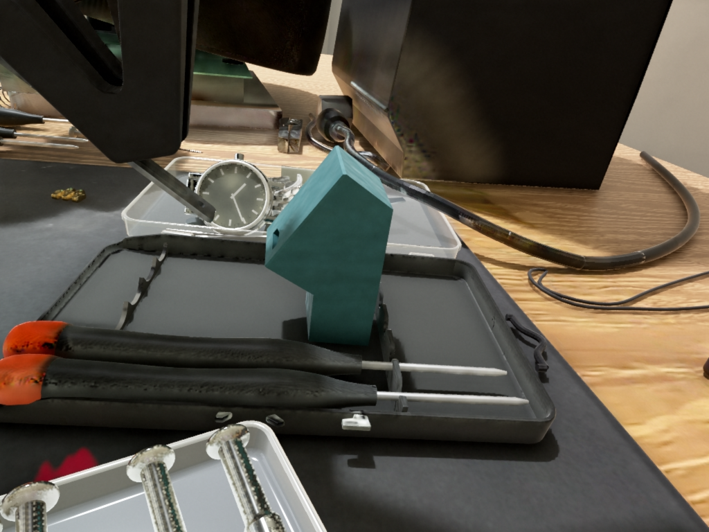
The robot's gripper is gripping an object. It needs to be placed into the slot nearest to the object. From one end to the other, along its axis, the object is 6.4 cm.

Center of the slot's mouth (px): x=275, y=237
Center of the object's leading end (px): x=213, y=216
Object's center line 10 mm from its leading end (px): x=178, y=190
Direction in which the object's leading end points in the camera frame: [0.68, 0.56, 0.47]
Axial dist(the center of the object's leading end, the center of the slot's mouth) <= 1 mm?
No
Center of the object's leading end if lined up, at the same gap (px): x=224, y=205
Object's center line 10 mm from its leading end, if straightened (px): x=176, y=193
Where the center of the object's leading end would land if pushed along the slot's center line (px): x=264, y=246
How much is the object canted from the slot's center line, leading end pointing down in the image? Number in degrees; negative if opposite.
6
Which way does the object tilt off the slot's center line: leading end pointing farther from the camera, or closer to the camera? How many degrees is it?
2 deg farther
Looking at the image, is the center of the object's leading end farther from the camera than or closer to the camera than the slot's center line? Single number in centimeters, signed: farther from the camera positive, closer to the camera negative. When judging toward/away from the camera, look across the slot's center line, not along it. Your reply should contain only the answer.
0.42
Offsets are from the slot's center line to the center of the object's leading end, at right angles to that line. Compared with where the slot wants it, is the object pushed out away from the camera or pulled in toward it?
Pushed out
